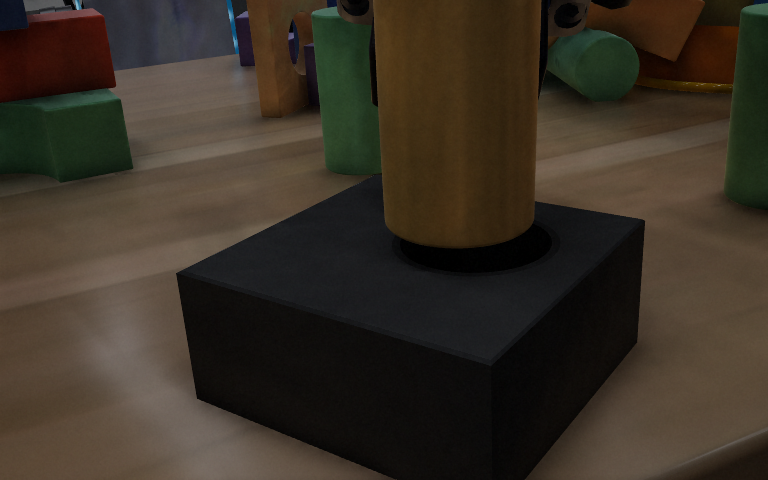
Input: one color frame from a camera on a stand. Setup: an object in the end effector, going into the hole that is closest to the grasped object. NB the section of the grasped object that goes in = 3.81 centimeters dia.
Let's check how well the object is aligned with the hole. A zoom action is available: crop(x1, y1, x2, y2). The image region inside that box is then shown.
crop(300, 0, 690, 390)
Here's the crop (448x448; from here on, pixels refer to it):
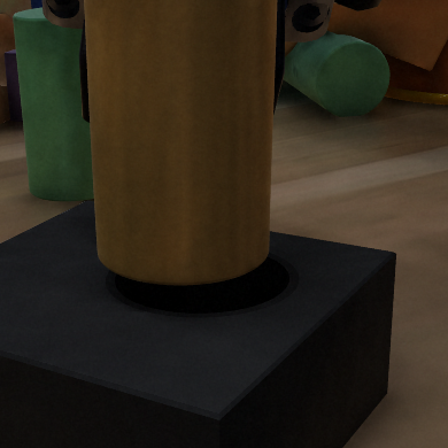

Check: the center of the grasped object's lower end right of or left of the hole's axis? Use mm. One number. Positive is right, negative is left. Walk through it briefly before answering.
Leading end at [182, 252], hole at [201, 277]
Gap along the axis ≈ 6.6 mm
Pushed straight in, it lands at [183, 280]
Its miss has a component of 17.9 px left
Scale that way ≈ 4.46 px/mm
Offset = 17.9 / 4.46 = 4.0 mm
Answer: -4.0

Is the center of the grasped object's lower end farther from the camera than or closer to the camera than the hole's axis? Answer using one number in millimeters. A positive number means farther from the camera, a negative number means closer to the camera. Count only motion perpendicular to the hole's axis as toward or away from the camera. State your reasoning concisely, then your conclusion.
Leading end at [182, 252], hole at [201, 277]
Gap along the axis ≈ 6.6 mm
Pushed straight in, it lands at [183, 280]
Its miss has a component of 2.6 px closer to the camera
Scale that way ≈ 1.73 px/mm
Offset = 2.6 / 1.73 = 1.5 mm
Answer: -1.5

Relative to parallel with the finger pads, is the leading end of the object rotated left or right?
right

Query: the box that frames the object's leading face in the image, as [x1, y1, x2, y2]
[97, 222, 268, 287]

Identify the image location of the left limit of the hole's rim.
[114, 278]

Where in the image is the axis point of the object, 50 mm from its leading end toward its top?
[178, 23]

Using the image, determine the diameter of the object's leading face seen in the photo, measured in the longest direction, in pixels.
171 px

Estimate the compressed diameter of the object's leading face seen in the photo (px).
64 px

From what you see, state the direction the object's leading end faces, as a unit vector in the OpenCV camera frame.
[0.05, 0.92, 0.40]
